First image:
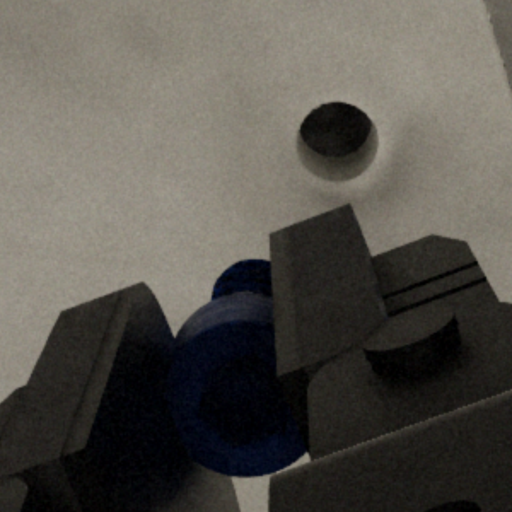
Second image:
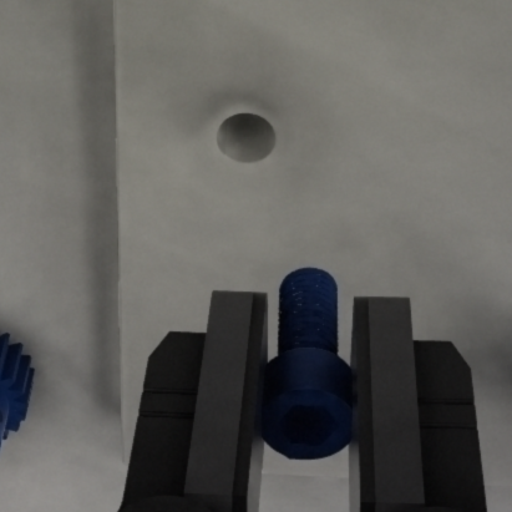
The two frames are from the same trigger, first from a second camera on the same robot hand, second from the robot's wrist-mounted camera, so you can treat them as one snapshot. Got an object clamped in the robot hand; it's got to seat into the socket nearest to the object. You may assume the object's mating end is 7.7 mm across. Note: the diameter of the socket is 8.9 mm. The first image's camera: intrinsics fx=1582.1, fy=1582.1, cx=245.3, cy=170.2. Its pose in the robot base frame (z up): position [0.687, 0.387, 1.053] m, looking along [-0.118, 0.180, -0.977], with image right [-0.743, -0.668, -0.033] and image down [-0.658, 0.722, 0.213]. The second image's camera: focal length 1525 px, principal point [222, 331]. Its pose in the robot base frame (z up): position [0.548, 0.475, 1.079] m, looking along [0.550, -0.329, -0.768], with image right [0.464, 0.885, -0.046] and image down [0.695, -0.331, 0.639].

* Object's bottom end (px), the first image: [255, 298]
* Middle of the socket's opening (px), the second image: [245, 139]
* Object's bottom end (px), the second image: [308, 288]

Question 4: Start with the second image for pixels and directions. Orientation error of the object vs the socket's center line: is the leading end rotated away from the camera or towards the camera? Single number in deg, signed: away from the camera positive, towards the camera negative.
-1
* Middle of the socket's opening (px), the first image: [337, 142]
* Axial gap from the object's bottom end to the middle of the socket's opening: 41.1 mm
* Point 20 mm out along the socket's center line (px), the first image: [341, 180]
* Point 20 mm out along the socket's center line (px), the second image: [241, 213]

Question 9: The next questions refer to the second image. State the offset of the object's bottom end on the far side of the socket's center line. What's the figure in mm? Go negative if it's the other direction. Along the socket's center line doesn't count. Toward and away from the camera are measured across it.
-2.9

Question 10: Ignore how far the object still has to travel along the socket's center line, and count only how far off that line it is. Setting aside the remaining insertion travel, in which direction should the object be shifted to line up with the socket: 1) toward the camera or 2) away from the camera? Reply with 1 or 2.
2
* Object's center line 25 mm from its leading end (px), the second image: [307, 417]

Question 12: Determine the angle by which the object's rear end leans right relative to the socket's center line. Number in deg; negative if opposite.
0
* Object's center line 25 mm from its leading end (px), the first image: [245, 394]
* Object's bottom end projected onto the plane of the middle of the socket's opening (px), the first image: [265, 193]
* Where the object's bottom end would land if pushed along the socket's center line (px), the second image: [309, 125]
